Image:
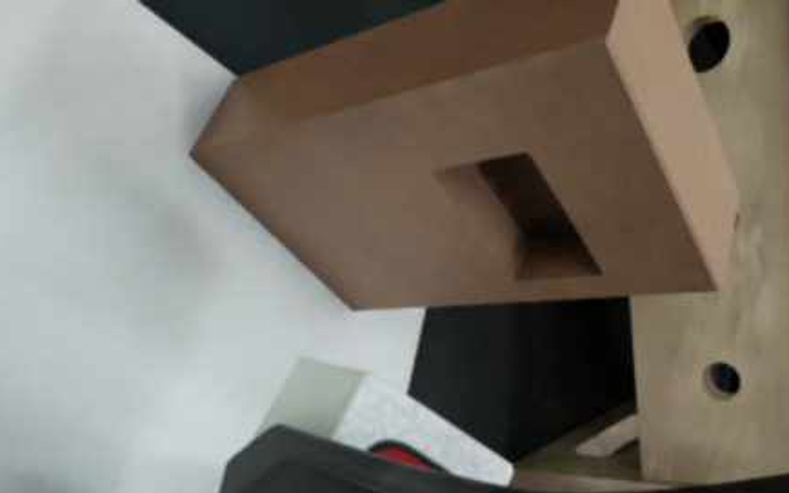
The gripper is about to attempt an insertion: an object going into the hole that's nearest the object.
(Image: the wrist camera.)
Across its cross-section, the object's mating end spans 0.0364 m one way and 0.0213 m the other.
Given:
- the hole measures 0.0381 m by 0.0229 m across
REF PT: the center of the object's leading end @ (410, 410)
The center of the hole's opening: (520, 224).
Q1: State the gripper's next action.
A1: Tilt the object's back end 7° to the right and 12° toward the viewer, pivoting on its leading end. Turn it 9° clockwise, as seen from its back end. Move the object 7.7 mm to the right and 11.4 mm away from the viewer. Then slide it straight in.

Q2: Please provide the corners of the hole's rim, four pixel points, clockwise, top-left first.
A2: (430, 170), (528, 151), (603, 274), (513, 281)

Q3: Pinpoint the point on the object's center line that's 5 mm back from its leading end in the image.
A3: (397, 437)

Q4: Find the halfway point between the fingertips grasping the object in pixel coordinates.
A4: (341, 489)

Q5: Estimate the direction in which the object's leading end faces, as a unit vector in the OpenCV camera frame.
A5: [0.44, -0.87, 0.21]

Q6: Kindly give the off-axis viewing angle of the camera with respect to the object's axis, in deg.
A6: 82°

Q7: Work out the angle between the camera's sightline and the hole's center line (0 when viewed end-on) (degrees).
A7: 54°

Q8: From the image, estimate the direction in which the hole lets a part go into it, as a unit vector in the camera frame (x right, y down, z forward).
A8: [0.32, -0.86, 0.41]

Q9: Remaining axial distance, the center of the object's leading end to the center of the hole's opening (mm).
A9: 51.8 mm

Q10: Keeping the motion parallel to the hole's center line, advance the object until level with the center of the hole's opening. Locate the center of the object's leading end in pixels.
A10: (496, 179)

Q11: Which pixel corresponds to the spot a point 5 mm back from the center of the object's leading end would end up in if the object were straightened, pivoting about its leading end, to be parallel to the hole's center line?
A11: (400, 437)
